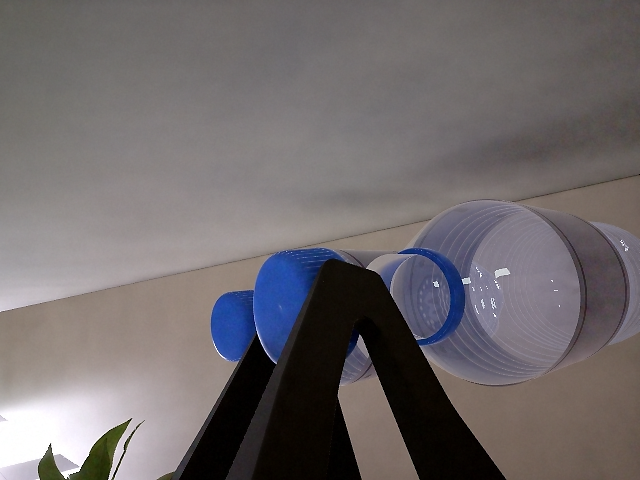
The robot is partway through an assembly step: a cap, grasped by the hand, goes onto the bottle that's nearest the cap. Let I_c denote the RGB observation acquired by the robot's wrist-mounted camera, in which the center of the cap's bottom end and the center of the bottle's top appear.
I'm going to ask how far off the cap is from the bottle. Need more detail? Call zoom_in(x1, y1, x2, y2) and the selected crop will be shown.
zoom_in(240, 170, 460, 390)
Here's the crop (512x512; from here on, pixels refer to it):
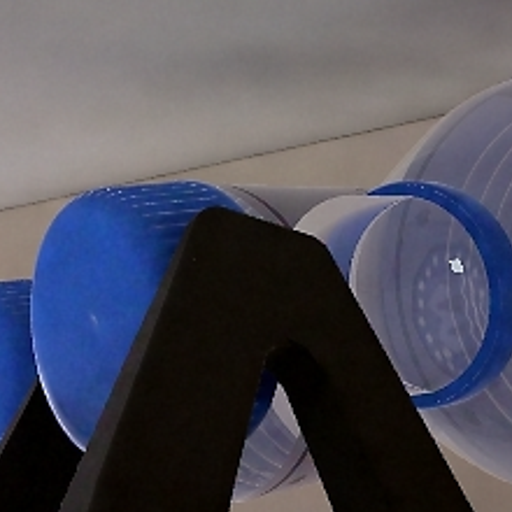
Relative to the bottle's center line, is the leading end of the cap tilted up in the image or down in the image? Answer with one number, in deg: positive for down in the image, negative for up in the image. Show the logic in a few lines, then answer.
Leading end at (195, 315)
10 mm back along its center line: (117, 325)
If it were straight, that would be at (125, 321)
The difference has a component of 3.5 px down in the image
At about 9.78 px/mm, that's 3.5 / 9.78 = 0.4 mm
Its tail end leans asin(0.4 / 10) = 2° that way, so its leading end points up in the image
Answer: -2
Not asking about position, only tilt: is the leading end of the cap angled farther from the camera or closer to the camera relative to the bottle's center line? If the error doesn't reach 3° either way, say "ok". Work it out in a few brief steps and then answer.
If it were straight, the cap would be seen about 47° from end-on
It's seen about 54° from end-on
Its tail end leans 54 - 47 = 7° farther from the camera, so its leading end points closer to the camera
Answer: closer
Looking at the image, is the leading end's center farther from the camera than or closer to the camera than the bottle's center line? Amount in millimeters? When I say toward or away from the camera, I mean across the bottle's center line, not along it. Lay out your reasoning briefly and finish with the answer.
Leading end at (195, 315), bottle at (351, 298)
Gap along the axis ≈ 25.1 mm
Pushed straight on, it lands at (341, 303)
Its miss has a component of 10.9 px farther from the camera
Scale that way ≈ 6.33 px/mm
Offset = 10.9 / 6.33 = 1.7 mm
Answer: 1.7 mm farther
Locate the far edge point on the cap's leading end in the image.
(123, 320)
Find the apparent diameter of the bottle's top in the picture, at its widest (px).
209
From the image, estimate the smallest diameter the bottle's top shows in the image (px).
163
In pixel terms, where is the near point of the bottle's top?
(440, 291)
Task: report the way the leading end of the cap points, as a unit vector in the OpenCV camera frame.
[0.81, -0.02, 0.58]
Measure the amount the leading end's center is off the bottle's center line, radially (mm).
1.8
